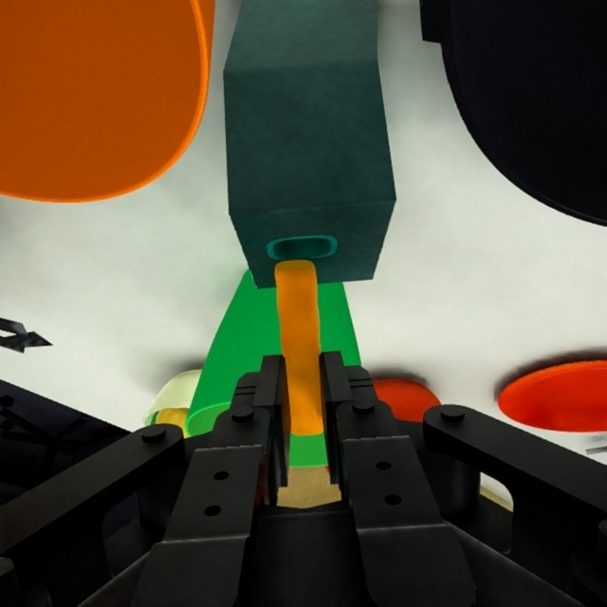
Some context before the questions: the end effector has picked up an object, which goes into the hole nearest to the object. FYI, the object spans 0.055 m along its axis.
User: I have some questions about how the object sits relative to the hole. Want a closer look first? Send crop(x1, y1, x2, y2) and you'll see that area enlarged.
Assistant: crop(170, 200, 360, 390)
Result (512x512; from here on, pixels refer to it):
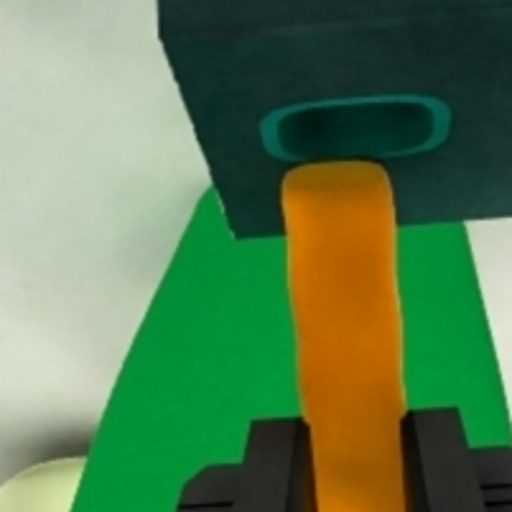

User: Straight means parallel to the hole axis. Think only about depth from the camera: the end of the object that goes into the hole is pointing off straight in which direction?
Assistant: Toward the camera

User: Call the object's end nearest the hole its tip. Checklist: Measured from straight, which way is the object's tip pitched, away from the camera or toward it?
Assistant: The tip is pitched 40° toward the camera.

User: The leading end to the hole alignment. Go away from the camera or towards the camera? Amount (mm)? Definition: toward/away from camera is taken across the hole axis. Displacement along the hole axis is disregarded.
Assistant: Towards, 4.8 mm
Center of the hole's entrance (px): [355, 130]
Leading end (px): [334, 172]
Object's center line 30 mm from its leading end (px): [354, 430]
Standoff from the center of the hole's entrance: 2.5 mm
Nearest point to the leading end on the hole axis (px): [357, 153]
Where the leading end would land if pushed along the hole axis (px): [332, 150]
